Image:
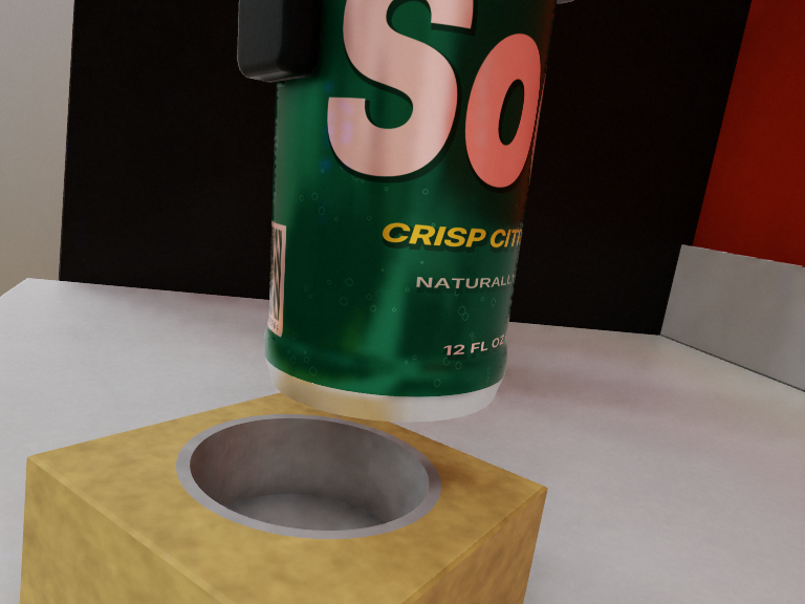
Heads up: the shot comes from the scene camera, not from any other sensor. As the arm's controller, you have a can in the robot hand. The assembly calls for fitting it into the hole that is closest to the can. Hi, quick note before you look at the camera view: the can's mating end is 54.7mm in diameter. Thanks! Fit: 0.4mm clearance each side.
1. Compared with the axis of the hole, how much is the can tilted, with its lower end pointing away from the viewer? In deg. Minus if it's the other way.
0.4
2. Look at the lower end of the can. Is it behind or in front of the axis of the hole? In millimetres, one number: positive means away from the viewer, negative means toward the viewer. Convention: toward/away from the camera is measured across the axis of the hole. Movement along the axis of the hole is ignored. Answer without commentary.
-0.7
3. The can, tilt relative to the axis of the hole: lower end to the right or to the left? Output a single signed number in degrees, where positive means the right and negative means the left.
3.8
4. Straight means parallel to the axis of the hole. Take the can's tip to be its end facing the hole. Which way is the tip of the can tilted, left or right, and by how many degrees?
Right, 3.8 degrees
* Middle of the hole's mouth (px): (313, 464)
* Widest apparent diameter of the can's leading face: 226 px
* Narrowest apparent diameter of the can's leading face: 73 px
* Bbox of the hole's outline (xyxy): [190, 418, 428, 530]
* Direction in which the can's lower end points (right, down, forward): [-0.09, 0.98, 0.19]
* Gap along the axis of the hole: 23.2 mm
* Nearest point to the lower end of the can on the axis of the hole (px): (326, 371)
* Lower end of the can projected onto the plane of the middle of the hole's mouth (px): (369, 473)
